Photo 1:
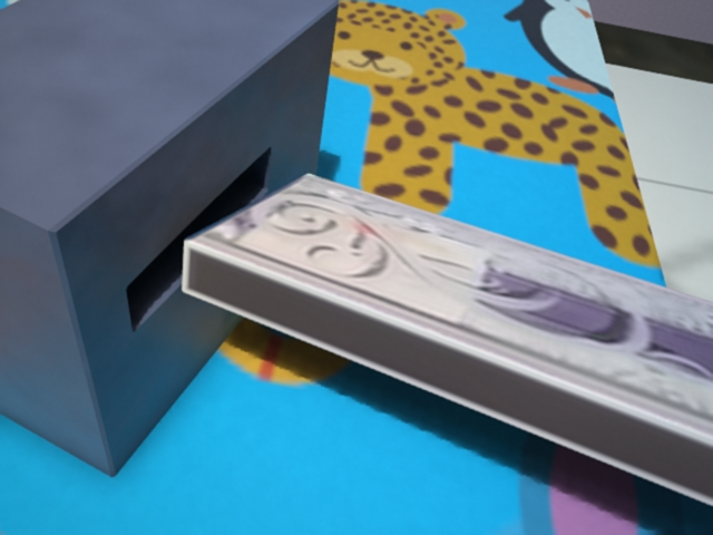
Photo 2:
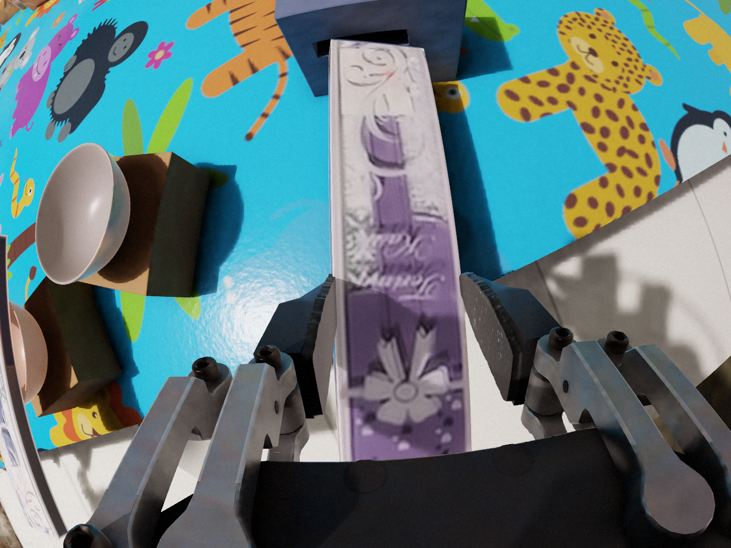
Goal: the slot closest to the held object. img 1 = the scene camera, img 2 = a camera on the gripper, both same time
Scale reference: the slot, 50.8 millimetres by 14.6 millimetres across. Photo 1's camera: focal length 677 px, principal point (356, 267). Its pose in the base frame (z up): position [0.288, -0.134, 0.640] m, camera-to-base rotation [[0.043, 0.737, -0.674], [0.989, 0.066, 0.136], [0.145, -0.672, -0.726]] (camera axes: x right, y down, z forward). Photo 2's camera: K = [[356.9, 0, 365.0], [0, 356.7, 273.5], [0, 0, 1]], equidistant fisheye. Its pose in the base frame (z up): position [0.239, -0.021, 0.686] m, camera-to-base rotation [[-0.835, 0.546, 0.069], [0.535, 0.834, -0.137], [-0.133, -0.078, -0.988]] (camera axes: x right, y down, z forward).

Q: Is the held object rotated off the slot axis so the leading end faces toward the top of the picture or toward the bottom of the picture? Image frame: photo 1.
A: down
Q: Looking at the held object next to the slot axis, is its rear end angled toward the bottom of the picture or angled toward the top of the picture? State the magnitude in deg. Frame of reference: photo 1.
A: up, 4 degrees
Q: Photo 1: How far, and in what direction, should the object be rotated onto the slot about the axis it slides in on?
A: 18 degrees counterclockwise
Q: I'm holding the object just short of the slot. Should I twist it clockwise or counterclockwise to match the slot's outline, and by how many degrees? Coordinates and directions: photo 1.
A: Counterclockwise, 18 degrees.
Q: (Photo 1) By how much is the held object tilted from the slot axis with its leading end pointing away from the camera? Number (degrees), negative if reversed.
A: 6
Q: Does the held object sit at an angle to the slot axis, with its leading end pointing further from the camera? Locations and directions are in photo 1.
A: yes
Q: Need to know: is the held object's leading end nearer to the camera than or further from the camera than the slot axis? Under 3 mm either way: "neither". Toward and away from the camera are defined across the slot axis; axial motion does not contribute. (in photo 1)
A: further
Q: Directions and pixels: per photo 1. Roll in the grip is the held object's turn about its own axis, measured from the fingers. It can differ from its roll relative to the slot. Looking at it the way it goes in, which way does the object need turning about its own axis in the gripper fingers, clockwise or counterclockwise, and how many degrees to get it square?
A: 13° counterclockwise
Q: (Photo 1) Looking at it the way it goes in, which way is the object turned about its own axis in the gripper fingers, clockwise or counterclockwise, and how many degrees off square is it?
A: 13° clockwise
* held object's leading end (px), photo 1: (251, 225)
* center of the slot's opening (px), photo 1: (207, 231)
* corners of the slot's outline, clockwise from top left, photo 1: (125, 286), (271, 143), (268, 192), (133, 335)
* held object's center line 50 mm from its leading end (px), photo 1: (470, 302)
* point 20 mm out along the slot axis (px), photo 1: (290, 270)
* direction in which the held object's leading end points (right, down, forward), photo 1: [-0.90, -0.32, 0.30]
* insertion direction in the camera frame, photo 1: [-0.89, -0.41, 0.20]
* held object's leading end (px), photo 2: (376, 49)
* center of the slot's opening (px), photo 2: (361, 42)
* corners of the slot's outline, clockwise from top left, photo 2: (311, 42), (408, 28), (409, 45), (317, 58)
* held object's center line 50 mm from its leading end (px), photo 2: (383, 122)
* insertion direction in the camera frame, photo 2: [-0.08, -0.99, 0.09]
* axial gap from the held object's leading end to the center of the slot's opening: 6.1 mm
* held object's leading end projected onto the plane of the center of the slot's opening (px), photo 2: (375, 41)
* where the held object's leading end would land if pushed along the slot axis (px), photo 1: (227, 214)
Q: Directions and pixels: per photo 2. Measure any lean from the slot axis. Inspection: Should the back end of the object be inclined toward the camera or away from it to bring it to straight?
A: The back end should be inclined 8° away from the camera.
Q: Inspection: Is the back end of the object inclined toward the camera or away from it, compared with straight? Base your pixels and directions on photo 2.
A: The back end is inclined 8° toward the camera.
